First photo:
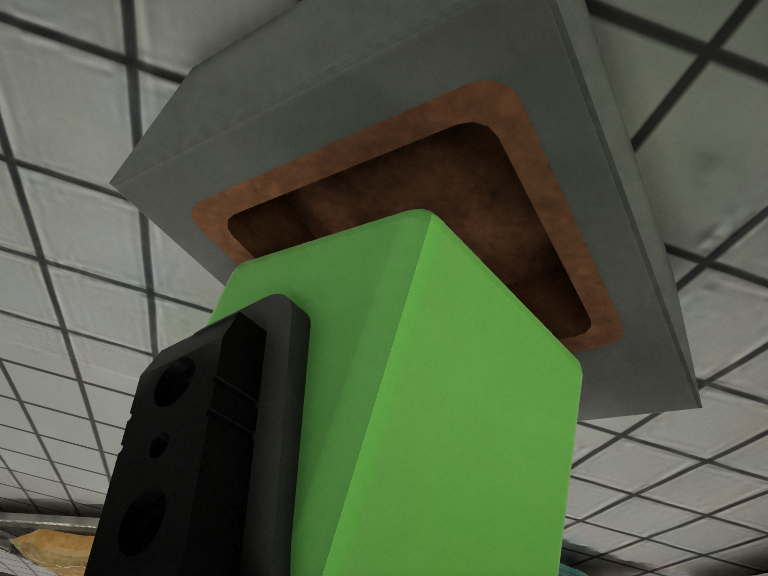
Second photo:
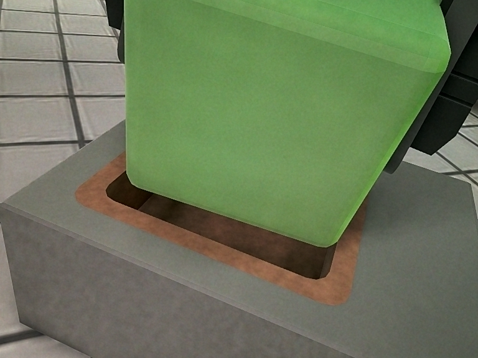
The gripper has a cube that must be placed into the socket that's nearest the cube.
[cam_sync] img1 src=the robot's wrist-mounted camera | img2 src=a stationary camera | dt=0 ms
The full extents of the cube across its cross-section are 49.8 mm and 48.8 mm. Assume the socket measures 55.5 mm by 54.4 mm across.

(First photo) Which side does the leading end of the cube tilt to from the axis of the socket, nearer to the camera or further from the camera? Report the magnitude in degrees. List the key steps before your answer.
If it were straight, the cube would be seen about 53° from end-on
It's seen about 63° from end-on
Its back end leans 63 - 53 = 10° further from the camera, so its leading end points nearer to the camera
=> nearer, 10 degrees

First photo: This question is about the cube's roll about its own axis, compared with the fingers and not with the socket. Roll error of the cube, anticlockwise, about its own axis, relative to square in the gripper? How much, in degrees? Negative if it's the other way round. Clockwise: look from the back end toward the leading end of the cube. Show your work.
Across its leading end, its midline runs from (316, 233) to (478, 366)
Square in the fingers, that would run from (331, 229) to (464, 367)
So it's rolled about 8° anticlockwise
=> 8

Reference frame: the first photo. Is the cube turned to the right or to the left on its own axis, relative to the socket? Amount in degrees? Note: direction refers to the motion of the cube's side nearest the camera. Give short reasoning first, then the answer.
Across its leading end, its midline runs from (316, 233) to (478, 366)
Matched to the socket, that would run from (330, 229) to (464, 367)
So it's rolled about 8° to the left
=> left, 8 degrees
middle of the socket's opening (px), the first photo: (413, 278)
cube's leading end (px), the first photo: (407, 308)
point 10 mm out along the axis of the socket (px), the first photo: (406, 319)
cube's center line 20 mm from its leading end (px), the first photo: (377, 409)
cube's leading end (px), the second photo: (250, 153)
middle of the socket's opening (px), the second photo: (246, 177)
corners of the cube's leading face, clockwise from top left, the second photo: (192, 79), (345, 127), (329, 254), (125, 187)
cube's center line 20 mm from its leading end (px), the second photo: (268, 91)
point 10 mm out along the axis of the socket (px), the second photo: (253, 146)
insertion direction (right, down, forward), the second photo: [-0.18, 0.80, 0.57]
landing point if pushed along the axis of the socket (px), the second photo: (245, 176)
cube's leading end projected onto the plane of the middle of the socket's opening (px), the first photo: (413, 277)
